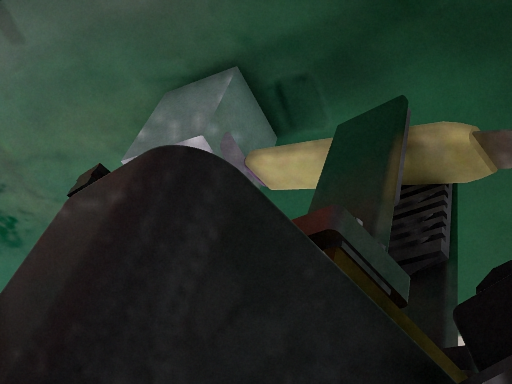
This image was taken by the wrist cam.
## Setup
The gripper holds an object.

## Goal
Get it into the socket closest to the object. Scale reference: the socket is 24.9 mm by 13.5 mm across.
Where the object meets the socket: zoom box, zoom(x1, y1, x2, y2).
zoom(170, 60, 350, 240)
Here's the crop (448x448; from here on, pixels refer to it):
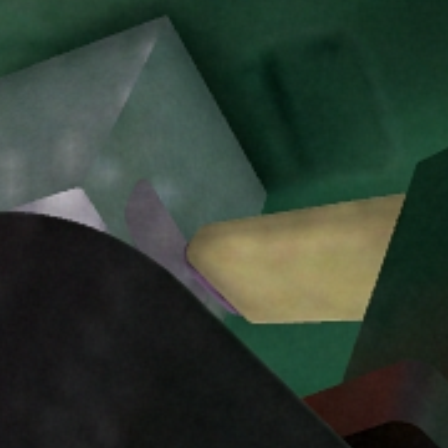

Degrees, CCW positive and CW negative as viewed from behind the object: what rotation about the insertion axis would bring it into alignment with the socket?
-5°

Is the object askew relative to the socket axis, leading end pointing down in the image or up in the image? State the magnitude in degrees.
5° up

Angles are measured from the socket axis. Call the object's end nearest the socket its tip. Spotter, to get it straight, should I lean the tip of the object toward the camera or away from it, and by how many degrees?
Toward the camera, 30°

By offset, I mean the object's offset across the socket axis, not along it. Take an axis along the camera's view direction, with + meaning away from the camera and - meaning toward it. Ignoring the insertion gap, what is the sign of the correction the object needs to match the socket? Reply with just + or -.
-
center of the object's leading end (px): (212, 276)
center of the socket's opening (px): (167, 252)
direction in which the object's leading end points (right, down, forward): [-0.55, 0.02, 0.83]
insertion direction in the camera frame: [-0.86, 0.22, 0.46]
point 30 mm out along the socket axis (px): (332, 205)
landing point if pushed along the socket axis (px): (196, 280)
